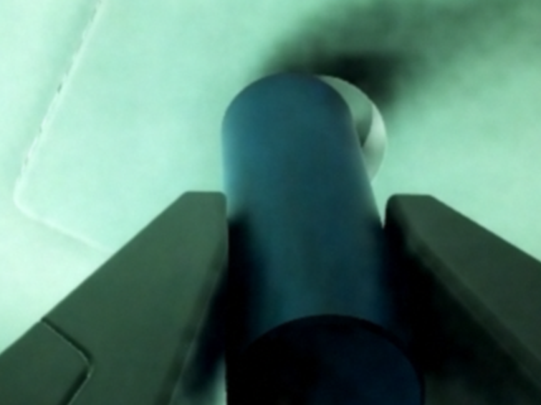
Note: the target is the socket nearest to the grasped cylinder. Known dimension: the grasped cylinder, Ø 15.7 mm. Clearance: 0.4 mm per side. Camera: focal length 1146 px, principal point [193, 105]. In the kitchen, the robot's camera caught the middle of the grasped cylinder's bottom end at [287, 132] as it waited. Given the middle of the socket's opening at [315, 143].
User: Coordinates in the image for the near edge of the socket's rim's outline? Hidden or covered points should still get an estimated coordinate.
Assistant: [304, 76]

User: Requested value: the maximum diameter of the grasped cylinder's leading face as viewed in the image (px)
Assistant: 134 px

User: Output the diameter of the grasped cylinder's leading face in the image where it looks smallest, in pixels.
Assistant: 120 px

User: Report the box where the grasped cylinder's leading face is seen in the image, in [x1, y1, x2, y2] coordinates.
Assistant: [220, 71, 354, 191]

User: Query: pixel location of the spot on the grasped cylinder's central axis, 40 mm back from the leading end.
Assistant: [316, 333]

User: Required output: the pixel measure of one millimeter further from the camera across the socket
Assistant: 7.9

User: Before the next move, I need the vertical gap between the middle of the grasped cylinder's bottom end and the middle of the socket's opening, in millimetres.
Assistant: 4.1 mm

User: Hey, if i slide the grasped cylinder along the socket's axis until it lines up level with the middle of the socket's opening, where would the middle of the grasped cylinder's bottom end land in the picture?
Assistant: [286, 123]

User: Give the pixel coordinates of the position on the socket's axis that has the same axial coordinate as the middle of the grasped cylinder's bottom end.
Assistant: [317, 152]

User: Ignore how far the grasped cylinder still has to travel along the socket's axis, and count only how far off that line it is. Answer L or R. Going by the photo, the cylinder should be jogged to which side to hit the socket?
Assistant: R

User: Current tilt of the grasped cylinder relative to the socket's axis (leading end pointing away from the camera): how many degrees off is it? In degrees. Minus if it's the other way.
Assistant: -10.0

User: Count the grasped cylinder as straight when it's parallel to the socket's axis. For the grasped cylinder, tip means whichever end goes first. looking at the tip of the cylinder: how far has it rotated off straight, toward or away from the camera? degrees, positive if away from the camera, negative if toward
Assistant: -10.0°

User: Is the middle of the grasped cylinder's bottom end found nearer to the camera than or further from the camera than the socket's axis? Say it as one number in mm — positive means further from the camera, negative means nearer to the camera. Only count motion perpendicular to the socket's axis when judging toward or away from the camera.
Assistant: -3.0

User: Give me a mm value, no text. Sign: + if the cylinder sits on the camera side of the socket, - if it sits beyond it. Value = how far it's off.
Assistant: 3.0
